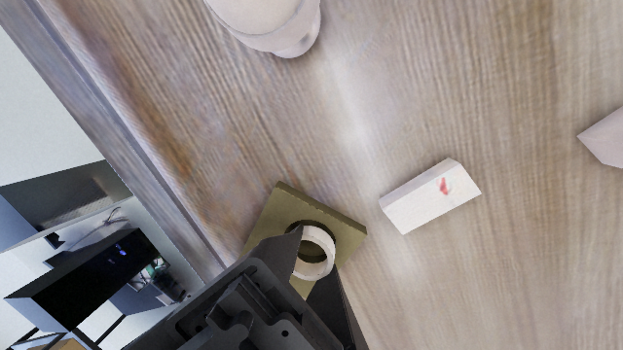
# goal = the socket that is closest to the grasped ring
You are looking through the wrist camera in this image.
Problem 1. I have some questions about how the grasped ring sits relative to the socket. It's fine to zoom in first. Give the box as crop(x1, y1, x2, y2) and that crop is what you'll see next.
crop(230, 190, 350, 310)
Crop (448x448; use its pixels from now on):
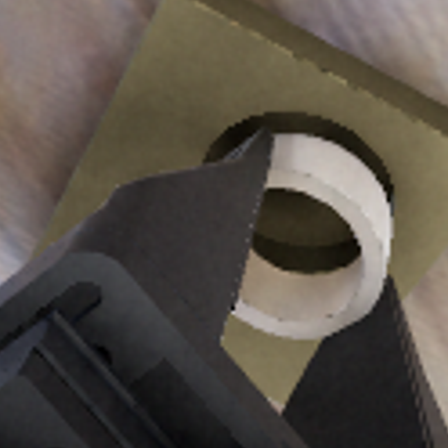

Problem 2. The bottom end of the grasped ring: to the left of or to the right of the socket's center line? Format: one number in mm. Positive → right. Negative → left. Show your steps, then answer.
Leading end at (301, 214), socket at (295, 196)
Gap along the axis ≈ 4.1 mm
Pushed straight in, it lands at (303, 202)
Its miss has a component of 9.4 px right
Scale that way ≈ 4.25 px/mm
Offset = 9.4 / 4.25 = 2.2 mm
Answer: +2.2

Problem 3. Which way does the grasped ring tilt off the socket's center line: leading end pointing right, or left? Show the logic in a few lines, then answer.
Leading end at (301, 214)
10 mm back along its center line: (292, 241)
If it were straight, that would be at (295, 246)
The difference has a component of 4.0 px left
At about 4.59 px/mm, that's 4.0 / 4.59 = 0.9 mm
Its tail end leans asin(0.9 / 10) = 5° that way, so its leading end points right
Answer: right

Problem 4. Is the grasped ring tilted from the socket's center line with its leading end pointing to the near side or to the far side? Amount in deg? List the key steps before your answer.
If it were straight, the grasped ring would be seen about 41° from end-on
It's seen about 36° from end-on
Its tail end leans 41 - 36 = 5° to the near side, so its leading end points to the far side
Answer: far side, 5°

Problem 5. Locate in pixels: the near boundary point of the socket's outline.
(311, 113)

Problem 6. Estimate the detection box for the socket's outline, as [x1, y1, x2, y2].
[199, 112, 394, 272]

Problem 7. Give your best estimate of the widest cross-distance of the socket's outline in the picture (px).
198 px

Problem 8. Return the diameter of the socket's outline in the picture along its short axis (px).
157 px

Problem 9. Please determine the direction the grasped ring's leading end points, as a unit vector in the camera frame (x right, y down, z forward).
[0.20, -0.25, 0.95]

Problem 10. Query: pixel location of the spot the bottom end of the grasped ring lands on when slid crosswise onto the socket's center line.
(292, 207)
